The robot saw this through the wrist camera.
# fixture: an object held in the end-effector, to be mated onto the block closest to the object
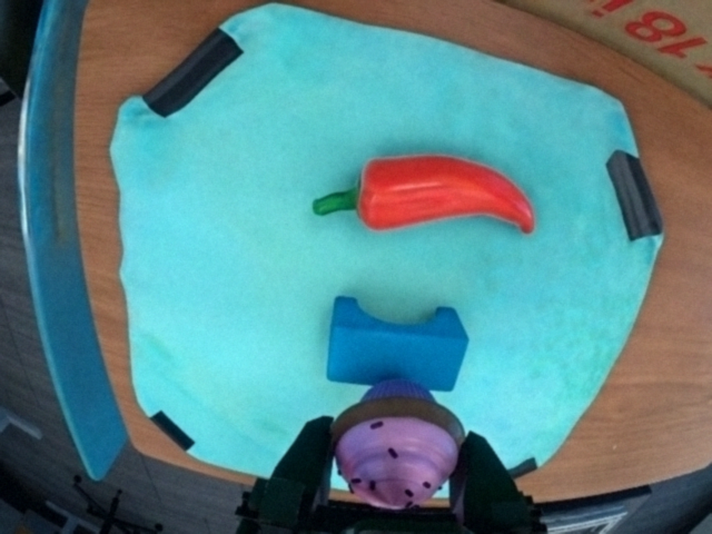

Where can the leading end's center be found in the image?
(398, 404)
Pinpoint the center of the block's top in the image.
(397, 363)
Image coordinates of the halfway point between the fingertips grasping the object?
(395, 439)
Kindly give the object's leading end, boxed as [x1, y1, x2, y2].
[361, 376, 434, 428]
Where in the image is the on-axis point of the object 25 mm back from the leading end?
(396, 448)
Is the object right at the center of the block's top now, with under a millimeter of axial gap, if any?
no
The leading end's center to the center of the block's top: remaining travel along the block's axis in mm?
9.7 mm
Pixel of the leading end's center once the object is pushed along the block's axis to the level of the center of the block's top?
(396, 389)
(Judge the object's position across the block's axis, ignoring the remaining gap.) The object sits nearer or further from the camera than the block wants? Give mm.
Further, 14.7 mm.
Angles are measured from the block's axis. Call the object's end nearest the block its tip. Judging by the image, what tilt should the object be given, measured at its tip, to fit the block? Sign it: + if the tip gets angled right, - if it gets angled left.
-4°
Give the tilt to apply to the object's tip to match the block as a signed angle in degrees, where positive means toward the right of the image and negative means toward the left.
-4°
